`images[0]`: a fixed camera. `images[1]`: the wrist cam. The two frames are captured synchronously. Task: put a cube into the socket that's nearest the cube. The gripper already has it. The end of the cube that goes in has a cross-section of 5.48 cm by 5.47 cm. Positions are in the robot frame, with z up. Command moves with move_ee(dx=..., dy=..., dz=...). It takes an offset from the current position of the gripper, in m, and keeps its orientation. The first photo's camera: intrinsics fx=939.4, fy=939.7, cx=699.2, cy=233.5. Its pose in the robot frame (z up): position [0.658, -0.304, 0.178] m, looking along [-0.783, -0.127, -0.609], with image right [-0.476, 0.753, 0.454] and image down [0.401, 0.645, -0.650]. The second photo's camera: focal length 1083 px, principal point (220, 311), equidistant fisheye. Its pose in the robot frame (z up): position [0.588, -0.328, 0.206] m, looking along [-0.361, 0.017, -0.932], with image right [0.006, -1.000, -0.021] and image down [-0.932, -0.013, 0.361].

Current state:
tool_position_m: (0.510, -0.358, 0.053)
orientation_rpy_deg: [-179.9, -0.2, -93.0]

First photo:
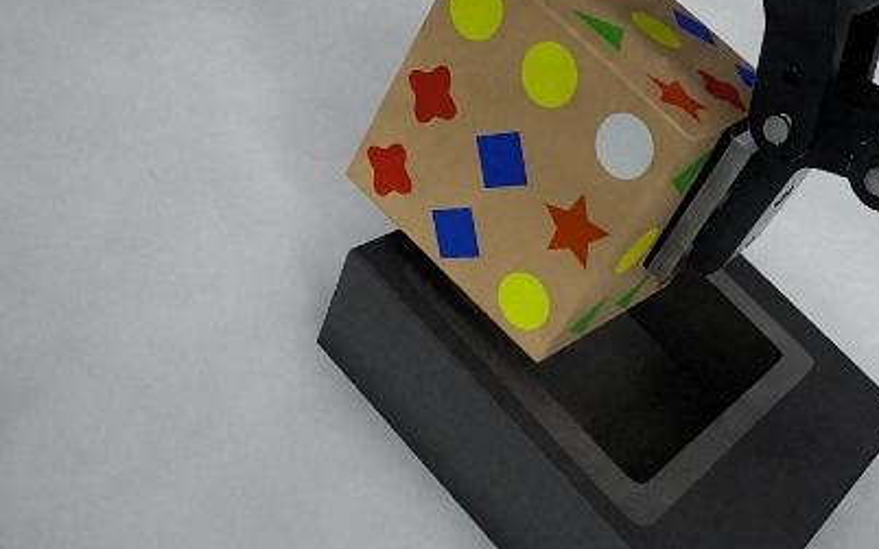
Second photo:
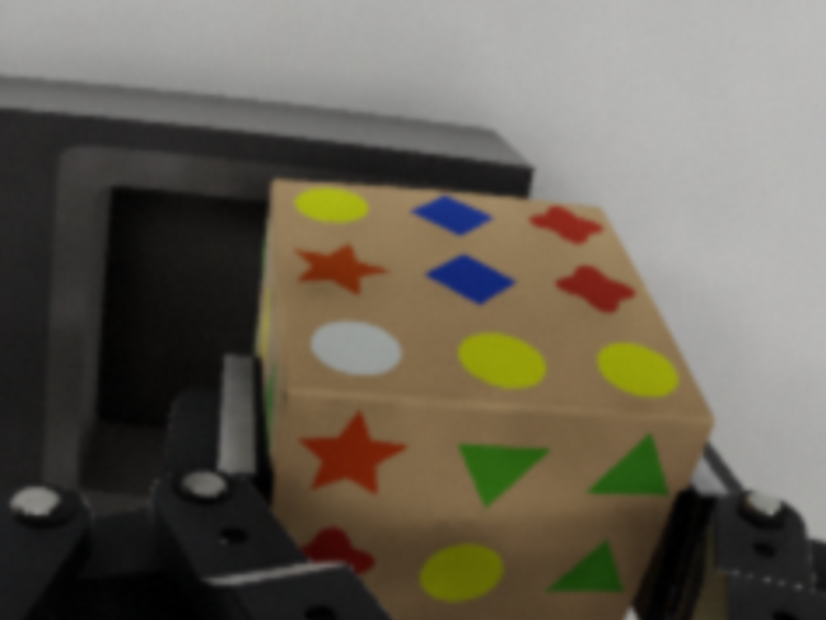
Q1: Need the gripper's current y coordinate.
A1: -0.358

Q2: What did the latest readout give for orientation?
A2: [-179.9, -0.2, -93.0]
